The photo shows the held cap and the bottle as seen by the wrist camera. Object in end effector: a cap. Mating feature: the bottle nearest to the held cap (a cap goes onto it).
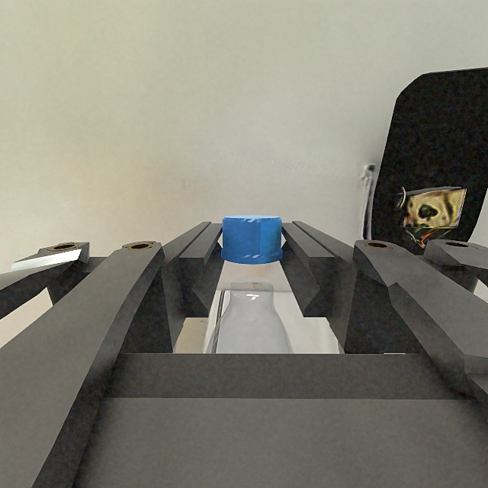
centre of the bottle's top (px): x=251, y=286
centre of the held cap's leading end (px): x=251, y=255
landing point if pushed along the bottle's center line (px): x=250, y=289
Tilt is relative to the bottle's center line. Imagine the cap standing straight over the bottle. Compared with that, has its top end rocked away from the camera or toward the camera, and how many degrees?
Away from the camera, 7 degrees.
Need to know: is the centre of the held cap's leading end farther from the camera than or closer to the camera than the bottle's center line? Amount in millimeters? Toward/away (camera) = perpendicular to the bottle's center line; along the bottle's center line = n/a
closer, 3.0 mm
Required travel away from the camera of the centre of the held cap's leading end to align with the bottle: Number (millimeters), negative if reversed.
3.0
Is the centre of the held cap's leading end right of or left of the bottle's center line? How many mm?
left, 0.5 mm
